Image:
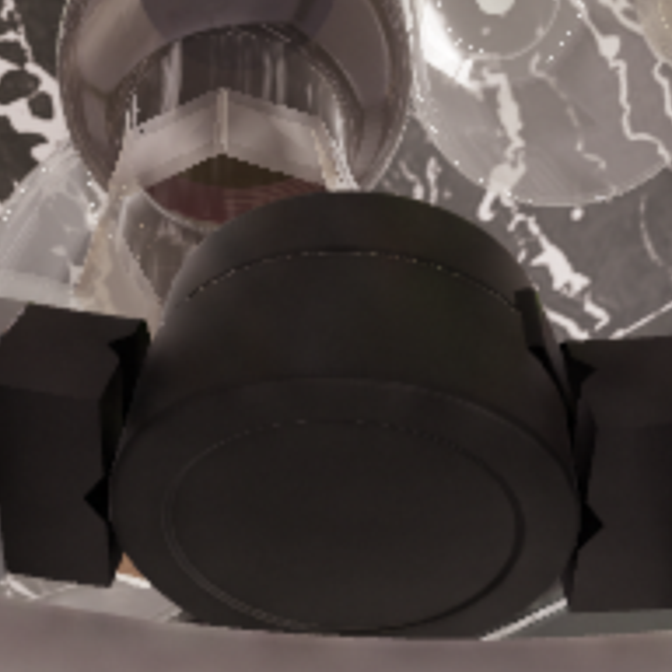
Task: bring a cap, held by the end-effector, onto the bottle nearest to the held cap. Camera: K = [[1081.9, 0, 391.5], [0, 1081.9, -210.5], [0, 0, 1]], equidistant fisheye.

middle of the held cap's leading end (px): x=354, y=342
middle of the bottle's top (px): x=233, y=287
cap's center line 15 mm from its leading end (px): x=346, y=463
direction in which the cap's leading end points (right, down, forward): [0.01, -0.19, 0.98]
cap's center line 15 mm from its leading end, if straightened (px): x=375, y=429
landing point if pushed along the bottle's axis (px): x=346, y=309

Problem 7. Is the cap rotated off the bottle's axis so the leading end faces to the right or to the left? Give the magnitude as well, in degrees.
9.3° right

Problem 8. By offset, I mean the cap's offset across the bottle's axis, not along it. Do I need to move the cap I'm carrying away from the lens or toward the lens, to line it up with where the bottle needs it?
I need to move it toward the lens.

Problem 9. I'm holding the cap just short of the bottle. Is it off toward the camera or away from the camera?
It's off away from the camera.

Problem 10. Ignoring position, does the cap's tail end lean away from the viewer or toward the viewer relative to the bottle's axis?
away

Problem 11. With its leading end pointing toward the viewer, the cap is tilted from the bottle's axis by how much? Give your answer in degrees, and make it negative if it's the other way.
12.3

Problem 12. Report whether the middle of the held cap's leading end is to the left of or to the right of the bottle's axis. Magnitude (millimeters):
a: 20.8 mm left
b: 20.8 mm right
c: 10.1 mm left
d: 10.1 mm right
d

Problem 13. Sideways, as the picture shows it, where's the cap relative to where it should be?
Too far right
